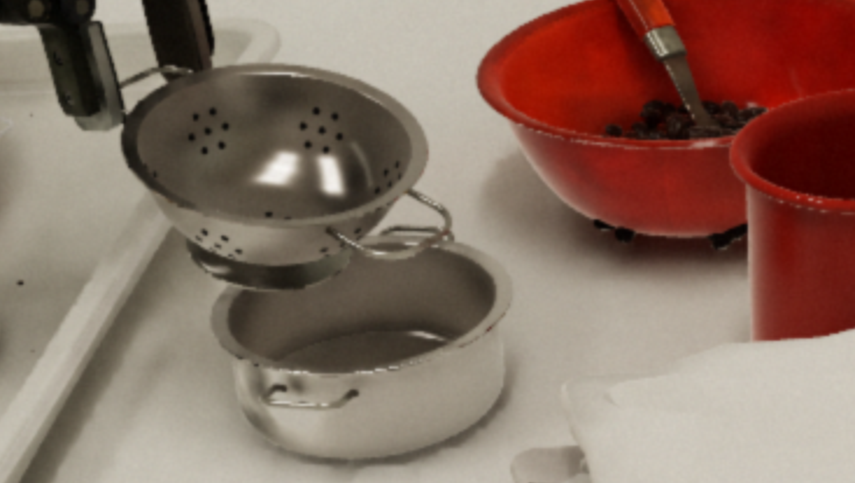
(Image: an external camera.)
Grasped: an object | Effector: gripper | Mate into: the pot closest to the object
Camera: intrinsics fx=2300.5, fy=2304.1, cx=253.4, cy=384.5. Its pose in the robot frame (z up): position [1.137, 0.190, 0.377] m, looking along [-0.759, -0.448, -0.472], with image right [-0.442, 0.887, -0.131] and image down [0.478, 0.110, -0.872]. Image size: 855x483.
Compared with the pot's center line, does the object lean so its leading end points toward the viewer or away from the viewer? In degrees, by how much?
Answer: away, 10°
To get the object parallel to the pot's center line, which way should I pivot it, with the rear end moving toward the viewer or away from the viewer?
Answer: away
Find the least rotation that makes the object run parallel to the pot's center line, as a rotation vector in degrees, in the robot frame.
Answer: [13, -4, 0]
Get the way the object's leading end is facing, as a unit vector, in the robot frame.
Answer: [-0.07, -0.22, -0.97]
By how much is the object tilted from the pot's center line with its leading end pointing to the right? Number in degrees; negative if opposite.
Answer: -9
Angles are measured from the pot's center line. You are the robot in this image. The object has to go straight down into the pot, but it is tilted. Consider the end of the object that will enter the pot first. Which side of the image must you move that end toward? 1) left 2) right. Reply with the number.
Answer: 2
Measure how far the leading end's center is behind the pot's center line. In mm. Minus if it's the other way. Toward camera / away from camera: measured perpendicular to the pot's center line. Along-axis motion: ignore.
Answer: 22
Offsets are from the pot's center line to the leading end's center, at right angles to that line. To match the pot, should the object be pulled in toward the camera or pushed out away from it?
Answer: Pulled in
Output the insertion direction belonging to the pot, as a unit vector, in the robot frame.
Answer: [0.00, 0.00, -1.00]
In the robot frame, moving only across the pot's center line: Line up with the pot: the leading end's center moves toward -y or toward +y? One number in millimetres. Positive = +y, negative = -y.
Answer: 35
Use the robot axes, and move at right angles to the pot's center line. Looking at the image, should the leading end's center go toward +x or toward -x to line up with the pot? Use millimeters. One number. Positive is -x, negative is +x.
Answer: -7
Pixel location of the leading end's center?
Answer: [269, 243]
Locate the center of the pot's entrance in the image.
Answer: [360, 300]
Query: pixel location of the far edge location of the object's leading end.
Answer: [266, 197]
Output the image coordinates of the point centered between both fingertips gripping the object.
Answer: [146, 105]
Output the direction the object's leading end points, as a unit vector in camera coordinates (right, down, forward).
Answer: [-0.04, 0.79, 0.61]
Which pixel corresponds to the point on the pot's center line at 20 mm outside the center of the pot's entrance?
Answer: [354, 245]
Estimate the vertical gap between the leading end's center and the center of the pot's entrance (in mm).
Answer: 15 mm
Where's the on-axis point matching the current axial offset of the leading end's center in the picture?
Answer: [355, 260]
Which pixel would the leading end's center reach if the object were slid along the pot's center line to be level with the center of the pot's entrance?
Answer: [275, 282]
